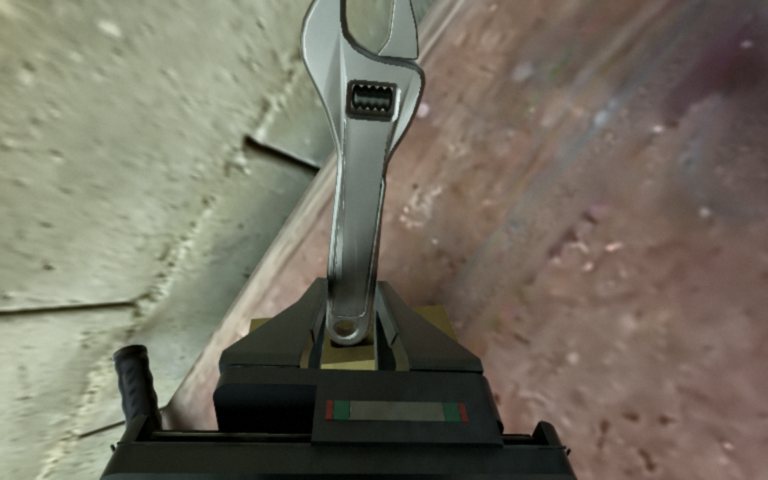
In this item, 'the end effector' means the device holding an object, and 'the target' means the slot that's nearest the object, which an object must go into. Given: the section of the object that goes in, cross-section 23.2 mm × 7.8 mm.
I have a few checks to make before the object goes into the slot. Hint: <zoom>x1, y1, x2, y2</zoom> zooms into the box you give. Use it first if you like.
<zoom>220, 200, 460, 440</zoom>
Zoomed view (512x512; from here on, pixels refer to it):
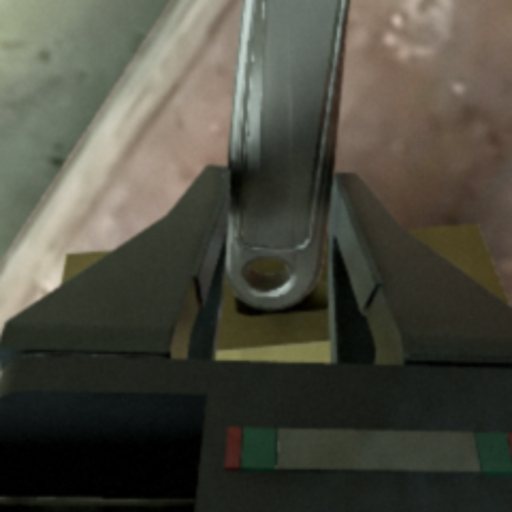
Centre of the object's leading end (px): (269, 303)
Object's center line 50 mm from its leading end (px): (285, 134)
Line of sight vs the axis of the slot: 43°
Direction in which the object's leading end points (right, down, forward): [-0.12, 0.84, 0.53]
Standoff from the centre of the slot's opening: 7.5 mm
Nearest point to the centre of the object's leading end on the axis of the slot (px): (286, 276)
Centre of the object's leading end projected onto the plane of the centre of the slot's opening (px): (269, 324)
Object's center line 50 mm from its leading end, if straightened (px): (266, 136)
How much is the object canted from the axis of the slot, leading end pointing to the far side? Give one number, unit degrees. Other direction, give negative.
-1
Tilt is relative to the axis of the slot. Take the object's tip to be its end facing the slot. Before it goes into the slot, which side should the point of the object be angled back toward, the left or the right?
It should be angled back toward the right.
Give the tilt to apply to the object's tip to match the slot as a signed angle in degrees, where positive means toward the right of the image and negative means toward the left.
+4°
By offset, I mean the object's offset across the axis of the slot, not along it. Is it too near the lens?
Yes
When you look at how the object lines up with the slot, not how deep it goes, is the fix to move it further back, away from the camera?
Yes
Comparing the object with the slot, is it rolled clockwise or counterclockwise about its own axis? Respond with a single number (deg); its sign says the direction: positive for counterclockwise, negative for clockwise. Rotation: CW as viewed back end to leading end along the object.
-5
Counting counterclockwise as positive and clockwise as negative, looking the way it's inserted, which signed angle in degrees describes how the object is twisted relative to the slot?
-5°
